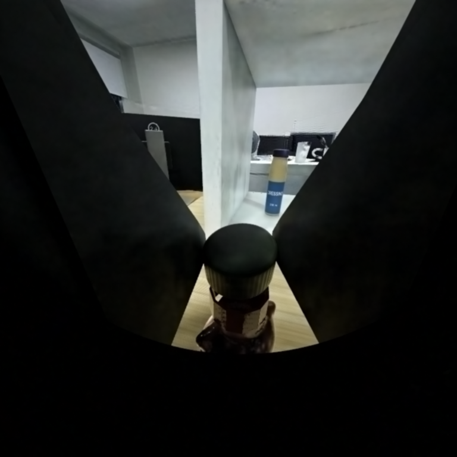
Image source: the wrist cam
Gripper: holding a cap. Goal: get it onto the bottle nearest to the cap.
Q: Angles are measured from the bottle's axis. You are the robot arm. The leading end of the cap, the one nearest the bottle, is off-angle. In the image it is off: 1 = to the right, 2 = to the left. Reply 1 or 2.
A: 1
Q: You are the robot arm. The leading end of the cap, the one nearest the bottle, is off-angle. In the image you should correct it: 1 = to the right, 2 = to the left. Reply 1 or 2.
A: 2
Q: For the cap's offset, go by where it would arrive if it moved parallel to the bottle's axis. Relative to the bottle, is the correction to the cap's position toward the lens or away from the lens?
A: Toward the lens
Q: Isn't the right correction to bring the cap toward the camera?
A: Yes
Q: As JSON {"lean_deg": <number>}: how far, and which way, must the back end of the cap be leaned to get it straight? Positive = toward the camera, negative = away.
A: {"lean_deg": -16}
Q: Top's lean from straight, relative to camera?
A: 16° toward the camera.
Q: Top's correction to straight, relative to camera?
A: 16° away from the camera.
